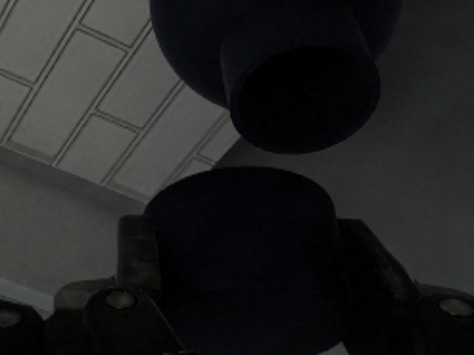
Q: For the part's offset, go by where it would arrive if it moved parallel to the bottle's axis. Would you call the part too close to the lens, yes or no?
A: No
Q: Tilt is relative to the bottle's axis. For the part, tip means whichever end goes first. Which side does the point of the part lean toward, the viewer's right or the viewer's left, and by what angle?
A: The viewer's right, 3.7°
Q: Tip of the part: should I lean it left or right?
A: Left.
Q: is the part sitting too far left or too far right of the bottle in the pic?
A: too far left
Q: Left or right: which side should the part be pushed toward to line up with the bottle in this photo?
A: right
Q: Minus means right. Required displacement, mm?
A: -21.2 mm
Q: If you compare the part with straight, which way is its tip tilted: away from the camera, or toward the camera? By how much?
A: Toward the camera, 10.6 degrees
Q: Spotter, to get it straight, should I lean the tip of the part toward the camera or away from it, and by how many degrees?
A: Away from the camera, 10.6°
